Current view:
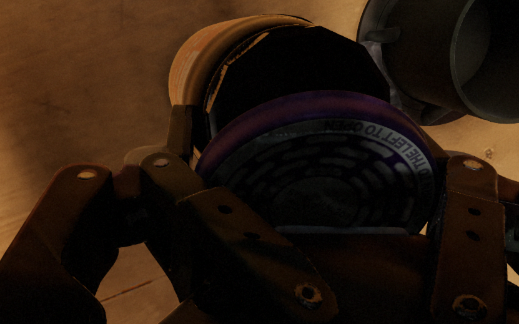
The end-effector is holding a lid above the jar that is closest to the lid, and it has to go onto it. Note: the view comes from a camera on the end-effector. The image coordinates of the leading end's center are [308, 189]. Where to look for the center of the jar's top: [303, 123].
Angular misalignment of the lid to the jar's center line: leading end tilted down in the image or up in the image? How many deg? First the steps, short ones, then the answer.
Leading end at [308, 189]
10 mm back along its center line: [315, 215]
If it were straight, that would be at [322, 202]
The difference has a component of 14.6 px down in the image
At about 3.55 px/mm, that's 14.6 / 3.55 = 4.1 mm
Its rear end leans asin(4.1 / 10) = 24° that way, so its leading end points up in the image
So: Up, 24°
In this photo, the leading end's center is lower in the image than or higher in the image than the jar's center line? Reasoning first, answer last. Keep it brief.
Leading end at [308, 189], jar at [303, 123]
Gap along the axis ≈ 16.2 mm
Pushed straight on, it lands at [290, 172]
Its miss has a component of 48.9 px down in the image
Scale that way ≈ 3.05 px/mm
Offset = 48.9 / 3.05 = 16.0 mm
So: Lower
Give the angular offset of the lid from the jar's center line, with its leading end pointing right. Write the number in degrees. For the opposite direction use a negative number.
7
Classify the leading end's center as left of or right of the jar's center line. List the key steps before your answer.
Leading end at [308, 189], jar at [303, 123]
Gap along the axis ≈ 16.2 mm
Pushed straight on, it lands at [290, 172]
Its miss has a component of 11.4 px left
Scale that way ≈ 3.03 px/mm
Offset = 11.4 / 3.03 = 3.8 mm
So: Left
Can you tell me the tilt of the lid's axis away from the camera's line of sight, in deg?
46°
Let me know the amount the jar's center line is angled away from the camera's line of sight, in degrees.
23°
